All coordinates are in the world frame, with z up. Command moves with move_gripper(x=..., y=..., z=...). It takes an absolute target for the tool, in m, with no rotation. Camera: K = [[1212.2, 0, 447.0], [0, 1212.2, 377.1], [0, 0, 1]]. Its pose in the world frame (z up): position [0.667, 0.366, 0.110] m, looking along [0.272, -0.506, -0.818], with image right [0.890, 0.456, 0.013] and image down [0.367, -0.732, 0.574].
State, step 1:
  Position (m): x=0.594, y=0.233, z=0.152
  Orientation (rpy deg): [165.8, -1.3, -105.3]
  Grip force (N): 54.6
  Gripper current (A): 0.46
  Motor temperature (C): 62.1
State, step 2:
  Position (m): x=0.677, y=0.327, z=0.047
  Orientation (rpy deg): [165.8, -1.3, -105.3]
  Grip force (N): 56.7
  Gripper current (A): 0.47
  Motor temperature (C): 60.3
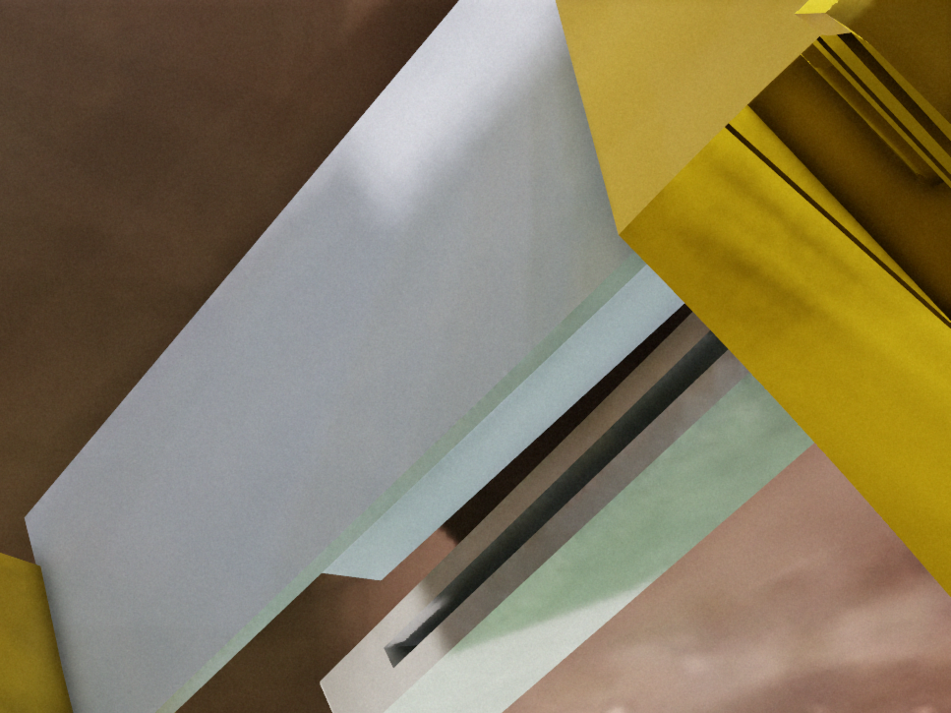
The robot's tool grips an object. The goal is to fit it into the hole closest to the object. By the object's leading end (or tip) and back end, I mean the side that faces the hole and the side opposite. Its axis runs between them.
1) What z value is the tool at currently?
0.047 m
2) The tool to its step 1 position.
move_gripper(x=0.594, y=0.233, z=0.152)
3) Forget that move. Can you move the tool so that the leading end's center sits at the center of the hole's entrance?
move_gripper(x=0.681, y=0.318, z=0.048)
